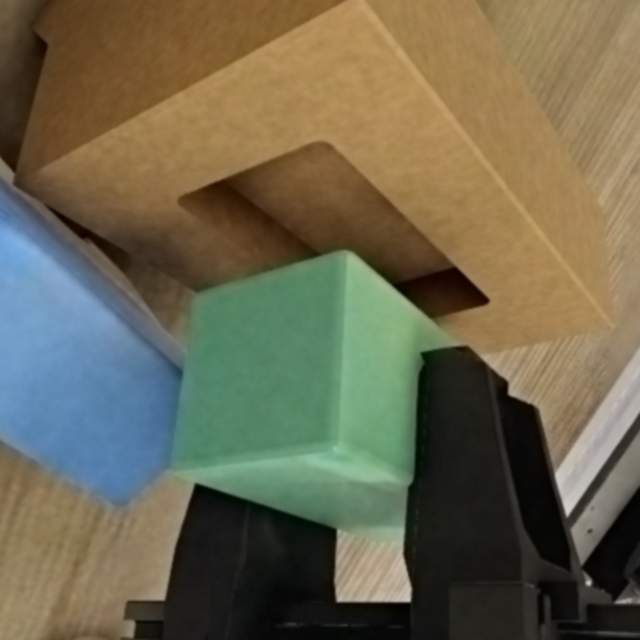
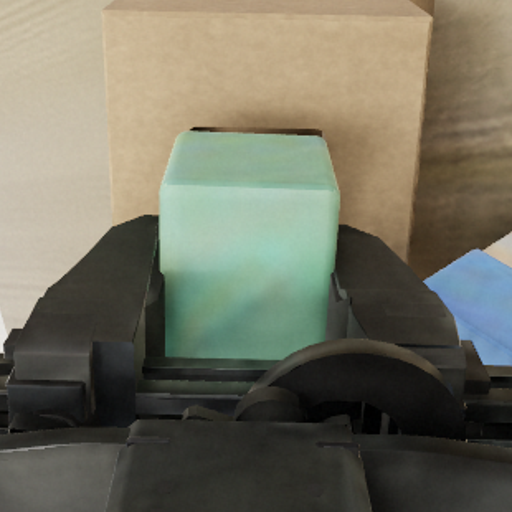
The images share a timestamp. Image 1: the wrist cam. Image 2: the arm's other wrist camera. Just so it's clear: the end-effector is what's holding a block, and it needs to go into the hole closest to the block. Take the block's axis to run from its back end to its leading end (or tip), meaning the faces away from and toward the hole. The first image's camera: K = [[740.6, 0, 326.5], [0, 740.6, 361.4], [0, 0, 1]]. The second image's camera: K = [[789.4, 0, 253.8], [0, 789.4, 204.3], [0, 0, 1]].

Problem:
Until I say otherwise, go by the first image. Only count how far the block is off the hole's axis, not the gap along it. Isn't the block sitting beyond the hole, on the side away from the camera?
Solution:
Yes
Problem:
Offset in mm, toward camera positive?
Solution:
-3 mm
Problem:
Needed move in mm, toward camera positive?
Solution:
3 mm
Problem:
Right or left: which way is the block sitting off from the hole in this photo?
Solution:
right
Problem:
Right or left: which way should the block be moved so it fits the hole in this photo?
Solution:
left
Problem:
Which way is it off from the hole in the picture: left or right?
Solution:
Right
